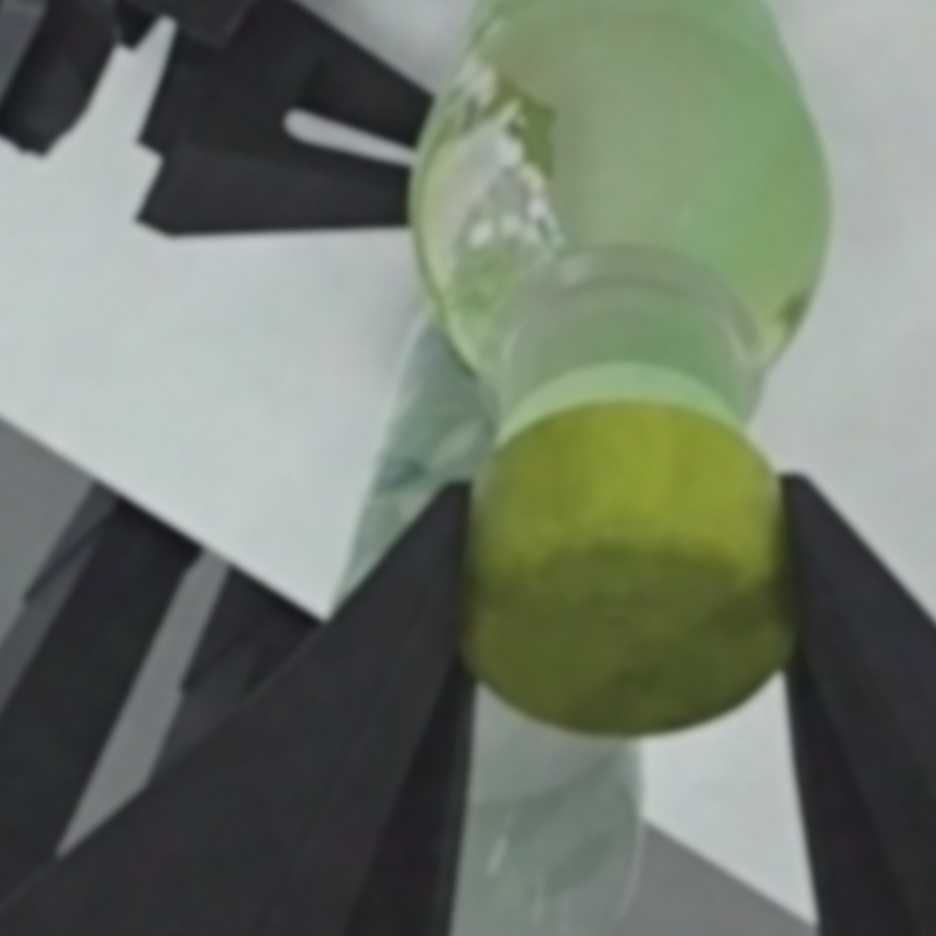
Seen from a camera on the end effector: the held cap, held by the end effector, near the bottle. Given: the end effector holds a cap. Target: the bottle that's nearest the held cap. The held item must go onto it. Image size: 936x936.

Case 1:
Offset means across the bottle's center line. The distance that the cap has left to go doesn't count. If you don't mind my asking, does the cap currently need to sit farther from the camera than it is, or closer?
closer
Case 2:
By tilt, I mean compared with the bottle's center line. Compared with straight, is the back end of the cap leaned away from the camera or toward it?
Away from the camera
